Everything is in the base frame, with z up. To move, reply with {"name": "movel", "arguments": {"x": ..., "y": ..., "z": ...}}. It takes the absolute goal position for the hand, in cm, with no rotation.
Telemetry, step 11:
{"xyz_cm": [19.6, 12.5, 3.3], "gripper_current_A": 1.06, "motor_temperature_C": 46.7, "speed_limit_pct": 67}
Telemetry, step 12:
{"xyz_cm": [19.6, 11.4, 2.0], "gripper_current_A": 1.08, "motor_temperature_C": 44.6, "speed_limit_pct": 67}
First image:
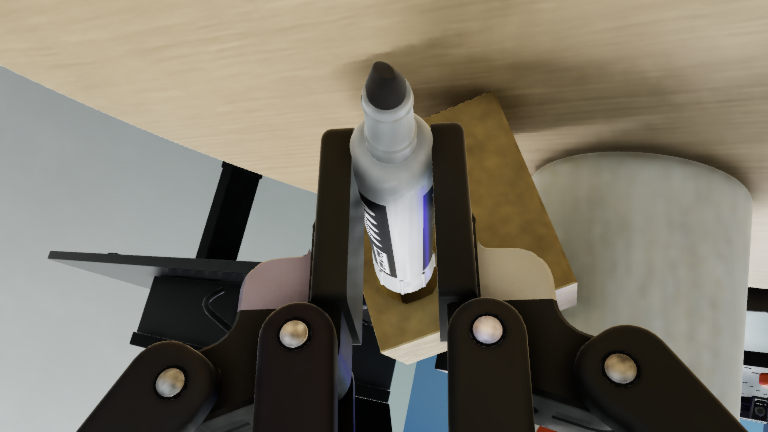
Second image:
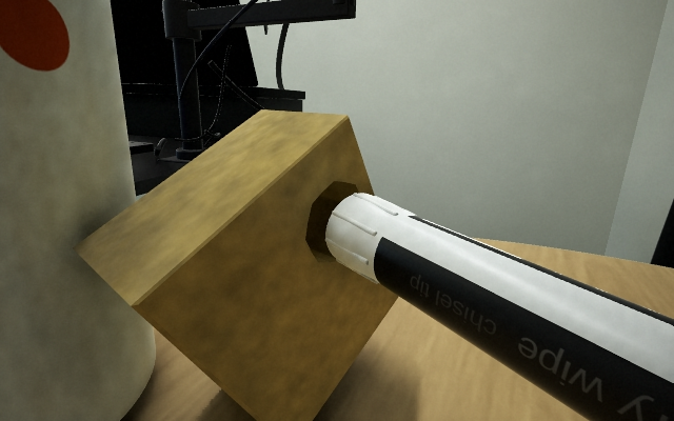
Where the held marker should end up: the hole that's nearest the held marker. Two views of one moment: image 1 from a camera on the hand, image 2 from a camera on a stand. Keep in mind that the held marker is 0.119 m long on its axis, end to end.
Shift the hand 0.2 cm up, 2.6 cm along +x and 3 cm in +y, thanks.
{"name": "movel", "arguments": {"x": 22.2, "y": 14.4, "z": 2.2}}

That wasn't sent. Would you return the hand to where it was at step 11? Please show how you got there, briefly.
Now at [19.6, 11.4, 2.0]
Move by [0.0, 1.1, 1.3]
x: 19.6 + 0.0 = 19.6
y: 11.4 + 1.1 = 12.5
z: 2.0 + 1.3 = 3.3
Answer: {"name": "movel", "arguments": {"x": 19.6, "y": 12.5, "z": 3.3}}
